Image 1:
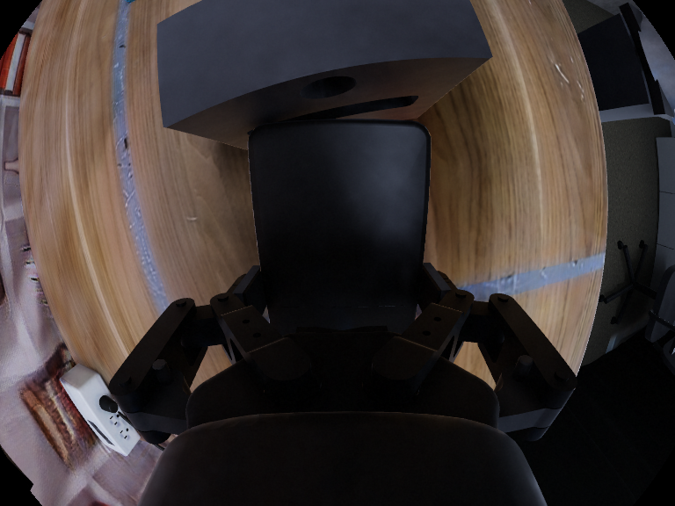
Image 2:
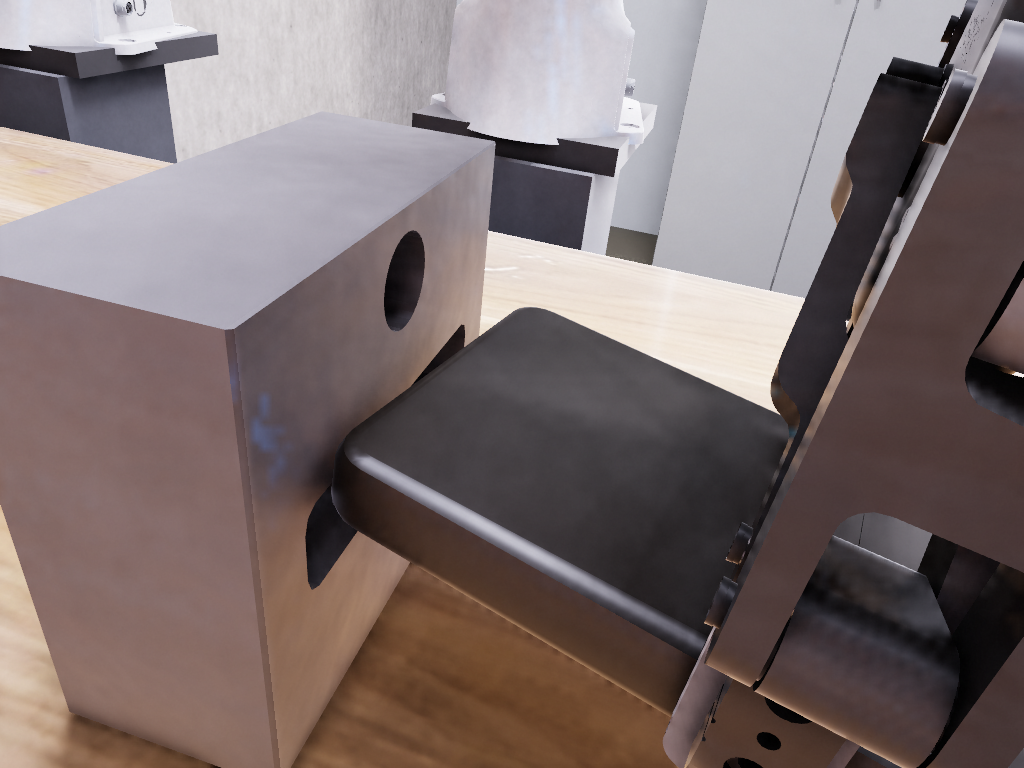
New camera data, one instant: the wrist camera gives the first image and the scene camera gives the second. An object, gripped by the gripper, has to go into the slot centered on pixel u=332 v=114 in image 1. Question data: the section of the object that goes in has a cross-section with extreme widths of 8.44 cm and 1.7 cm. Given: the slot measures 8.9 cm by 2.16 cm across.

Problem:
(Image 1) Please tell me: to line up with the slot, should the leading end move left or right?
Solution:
Left

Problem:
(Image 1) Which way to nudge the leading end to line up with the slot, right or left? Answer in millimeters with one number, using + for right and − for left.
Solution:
-2.3

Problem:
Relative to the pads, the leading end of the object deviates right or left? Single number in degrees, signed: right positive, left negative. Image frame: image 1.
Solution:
0.2

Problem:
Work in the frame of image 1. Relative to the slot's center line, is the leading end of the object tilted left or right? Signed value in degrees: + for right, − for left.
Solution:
11.5

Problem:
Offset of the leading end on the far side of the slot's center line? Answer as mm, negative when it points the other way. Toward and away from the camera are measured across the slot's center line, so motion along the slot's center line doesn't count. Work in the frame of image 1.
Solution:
-14.8

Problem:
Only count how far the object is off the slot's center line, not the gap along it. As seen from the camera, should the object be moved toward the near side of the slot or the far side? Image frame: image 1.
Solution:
far

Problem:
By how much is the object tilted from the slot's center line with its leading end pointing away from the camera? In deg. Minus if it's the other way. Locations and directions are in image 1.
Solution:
-7.3

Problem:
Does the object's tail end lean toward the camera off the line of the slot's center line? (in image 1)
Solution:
No
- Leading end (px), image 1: (339, 119)
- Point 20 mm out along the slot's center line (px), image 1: (341, 150)
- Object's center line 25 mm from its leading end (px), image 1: (340, 172)
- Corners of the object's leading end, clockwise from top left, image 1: (253, 123), (425, 120), (416, 123), (262, 126)
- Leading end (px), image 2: (436, 384)
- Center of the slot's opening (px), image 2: (401, 434)
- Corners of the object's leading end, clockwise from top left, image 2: (330, 437), (519, 301), (507, 348), (324, 496)
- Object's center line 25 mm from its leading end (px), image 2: (531, 433)
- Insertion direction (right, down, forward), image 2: [-0.96, -0.23, 0.19]
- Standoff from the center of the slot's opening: 7.4 mm
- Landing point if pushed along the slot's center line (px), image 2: (406, 377)
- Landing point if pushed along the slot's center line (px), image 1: (335, 105)

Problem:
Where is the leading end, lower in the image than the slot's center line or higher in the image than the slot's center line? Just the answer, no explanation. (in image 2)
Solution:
Higher

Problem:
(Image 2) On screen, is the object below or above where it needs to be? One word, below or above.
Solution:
above
